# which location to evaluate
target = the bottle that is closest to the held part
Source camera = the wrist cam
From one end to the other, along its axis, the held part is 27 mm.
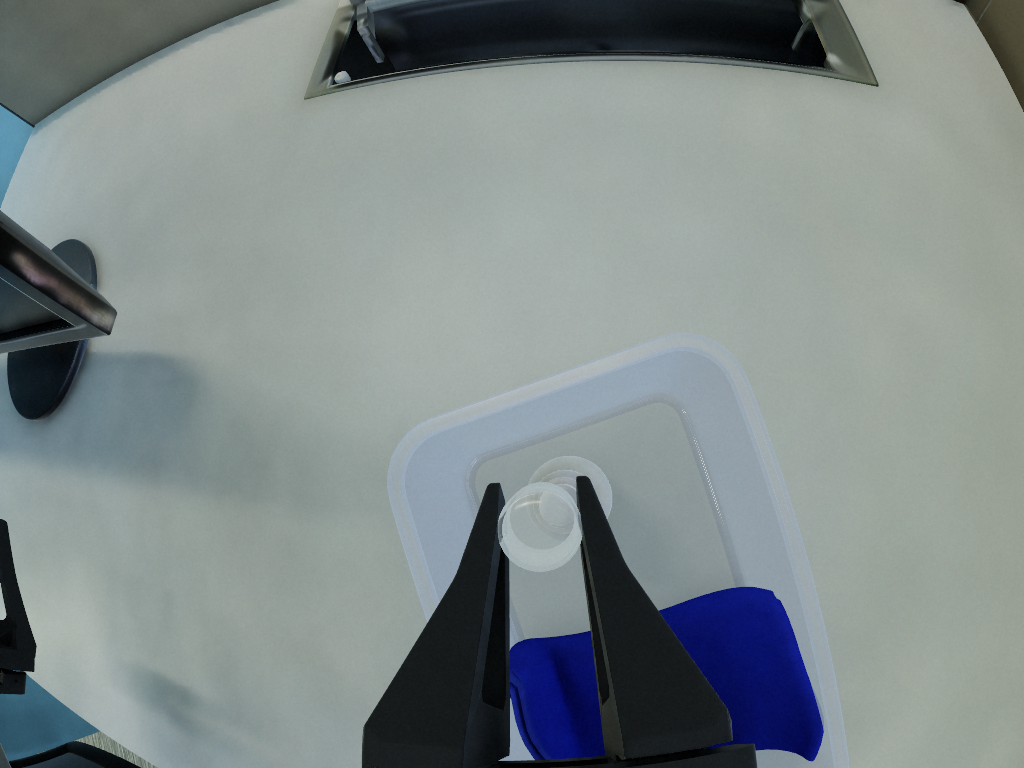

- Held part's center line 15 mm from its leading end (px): (540,524)
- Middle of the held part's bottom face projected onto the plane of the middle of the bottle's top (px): (546,514)
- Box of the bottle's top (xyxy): [538, 484, 580, 526]
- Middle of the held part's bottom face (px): (542,517)
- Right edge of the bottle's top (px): (581,505)
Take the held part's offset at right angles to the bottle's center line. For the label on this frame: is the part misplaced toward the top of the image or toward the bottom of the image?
Bottom
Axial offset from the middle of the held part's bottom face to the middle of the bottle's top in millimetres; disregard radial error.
Hard to tell from nearly end-on: probably 4 to 21 mm. A side view would settle it.
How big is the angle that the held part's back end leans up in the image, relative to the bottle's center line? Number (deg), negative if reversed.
-3
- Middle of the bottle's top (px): (559,505)
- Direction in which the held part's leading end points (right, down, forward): [0.08, 0.14, 0.99]
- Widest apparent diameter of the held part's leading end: 73 px
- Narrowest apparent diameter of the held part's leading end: 70 px
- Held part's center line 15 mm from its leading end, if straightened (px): (535,522)
